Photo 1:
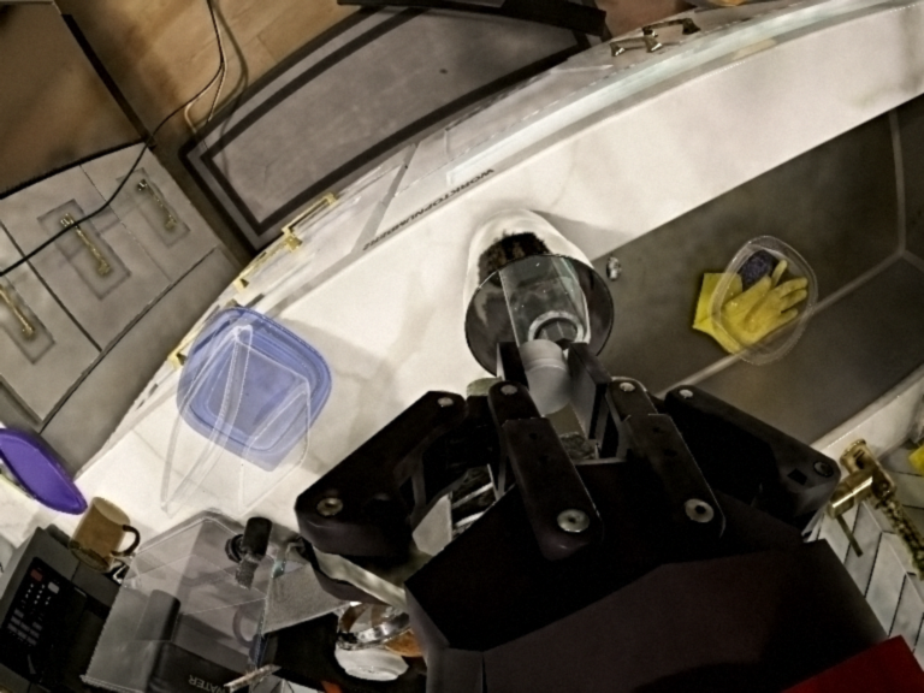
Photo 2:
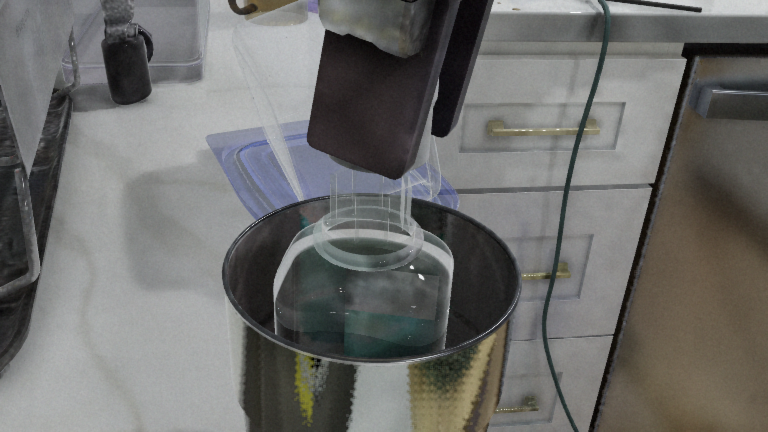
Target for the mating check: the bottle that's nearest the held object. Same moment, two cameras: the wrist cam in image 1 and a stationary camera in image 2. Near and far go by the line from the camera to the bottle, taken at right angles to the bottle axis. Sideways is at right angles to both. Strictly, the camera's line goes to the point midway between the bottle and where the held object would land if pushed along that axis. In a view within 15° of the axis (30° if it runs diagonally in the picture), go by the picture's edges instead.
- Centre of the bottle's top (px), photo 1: (562, 353)
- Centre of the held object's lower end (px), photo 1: (537, 363)
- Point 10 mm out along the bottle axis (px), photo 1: (568, 368)
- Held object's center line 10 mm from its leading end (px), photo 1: (541, 378)
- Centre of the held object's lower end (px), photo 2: (377, 152)
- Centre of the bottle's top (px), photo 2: (370, 180)
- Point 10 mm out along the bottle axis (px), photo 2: (372, 136)
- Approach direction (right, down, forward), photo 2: [-0.04, 0.87, 0.49]
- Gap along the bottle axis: 1.6 mm
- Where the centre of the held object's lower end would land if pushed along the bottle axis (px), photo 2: (377, 158)
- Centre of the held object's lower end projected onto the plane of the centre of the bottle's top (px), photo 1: (536, 360)

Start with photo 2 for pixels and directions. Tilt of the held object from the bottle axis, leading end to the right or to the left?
Left

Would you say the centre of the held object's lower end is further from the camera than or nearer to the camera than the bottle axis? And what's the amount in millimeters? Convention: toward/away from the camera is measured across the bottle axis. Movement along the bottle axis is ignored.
11.0 mm further

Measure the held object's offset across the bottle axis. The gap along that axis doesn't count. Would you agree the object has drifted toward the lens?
No

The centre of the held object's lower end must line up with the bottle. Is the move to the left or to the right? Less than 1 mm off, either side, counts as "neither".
Left

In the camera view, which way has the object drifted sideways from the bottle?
To the right
